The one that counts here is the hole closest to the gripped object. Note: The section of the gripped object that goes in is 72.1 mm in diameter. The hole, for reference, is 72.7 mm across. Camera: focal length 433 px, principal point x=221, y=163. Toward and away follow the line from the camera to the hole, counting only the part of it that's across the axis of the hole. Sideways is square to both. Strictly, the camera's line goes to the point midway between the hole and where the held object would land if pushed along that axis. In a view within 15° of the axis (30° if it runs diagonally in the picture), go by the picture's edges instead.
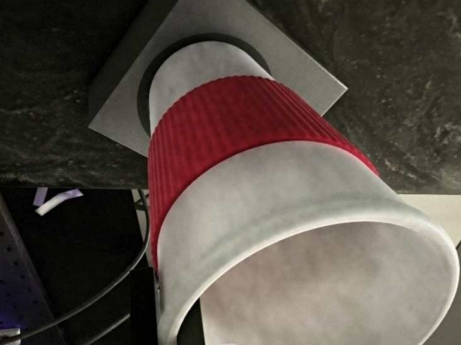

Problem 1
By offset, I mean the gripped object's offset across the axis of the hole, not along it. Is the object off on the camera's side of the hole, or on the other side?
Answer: the camera's side
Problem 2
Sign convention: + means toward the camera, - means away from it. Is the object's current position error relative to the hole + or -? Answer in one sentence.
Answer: The error is +.
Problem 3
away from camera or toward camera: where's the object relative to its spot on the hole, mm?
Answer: toward camera, 6.0 mm
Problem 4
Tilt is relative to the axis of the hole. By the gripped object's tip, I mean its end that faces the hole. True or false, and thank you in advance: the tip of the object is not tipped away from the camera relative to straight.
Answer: False
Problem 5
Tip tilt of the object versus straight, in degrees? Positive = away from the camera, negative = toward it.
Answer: +2°
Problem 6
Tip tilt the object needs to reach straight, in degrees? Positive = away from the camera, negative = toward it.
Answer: -2°
